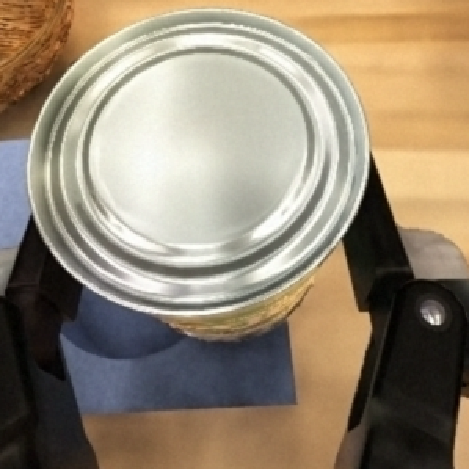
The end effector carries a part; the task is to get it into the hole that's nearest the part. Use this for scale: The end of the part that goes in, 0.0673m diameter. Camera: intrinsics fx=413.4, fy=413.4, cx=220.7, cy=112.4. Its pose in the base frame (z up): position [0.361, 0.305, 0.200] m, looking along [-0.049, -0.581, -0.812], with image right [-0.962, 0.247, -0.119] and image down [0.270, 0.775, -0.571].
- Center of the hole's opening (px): (136, 245)
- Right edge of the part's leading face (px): (319, 231)
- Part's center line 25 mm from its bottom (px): (217, 211)
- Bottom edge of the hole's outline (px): (123, 359)
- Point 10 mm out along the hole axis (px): (128, 237)
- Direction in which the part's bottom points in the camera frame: [0.08, 0.52, 0.85]
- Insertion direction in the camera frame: [0.12, 0.57, 0.81]
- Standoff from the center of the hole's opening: 5.6 mm
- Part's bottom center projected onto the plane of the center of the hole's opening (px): (225, 239)

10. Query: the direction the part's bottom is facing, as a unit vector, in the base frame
[0.02, -0.07, -1.00]

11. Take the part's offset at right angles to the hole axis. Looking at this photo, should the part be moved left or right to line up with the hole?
It should be moved left.

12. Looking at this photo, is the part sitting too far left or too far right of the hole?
It's sitting too far right.

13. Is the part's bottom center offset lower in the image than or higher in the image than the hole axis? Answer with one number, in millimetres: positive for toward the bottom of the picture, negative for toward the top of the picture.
-1.2

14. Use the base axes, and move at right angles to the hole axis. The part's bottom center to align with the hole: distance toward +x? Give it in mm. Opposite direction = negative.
32.5

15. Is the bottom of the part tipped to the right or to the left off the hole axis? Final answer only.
Left

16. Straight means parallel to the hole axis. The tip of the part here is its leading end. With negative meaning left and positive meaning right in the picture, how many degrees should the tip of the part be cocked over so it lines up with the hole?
2°

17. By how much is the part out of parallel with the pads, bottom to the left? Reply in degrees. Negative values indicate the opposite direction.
-1

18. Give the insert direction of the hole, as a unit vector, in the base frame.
[0.00, 0.00, -1.00]

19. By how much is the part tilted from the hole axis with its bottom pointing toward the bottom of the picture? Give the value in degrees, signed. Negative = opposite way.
-3

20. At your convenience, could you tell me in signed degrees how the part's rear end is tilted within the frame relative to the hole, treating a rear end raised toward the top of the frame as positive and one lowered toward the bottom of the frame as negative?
-3°

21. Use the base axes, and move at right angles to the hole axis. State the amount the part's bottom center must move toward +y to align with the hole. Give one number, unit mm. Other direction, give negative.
-7.1
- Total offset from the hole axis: 33.2 mm
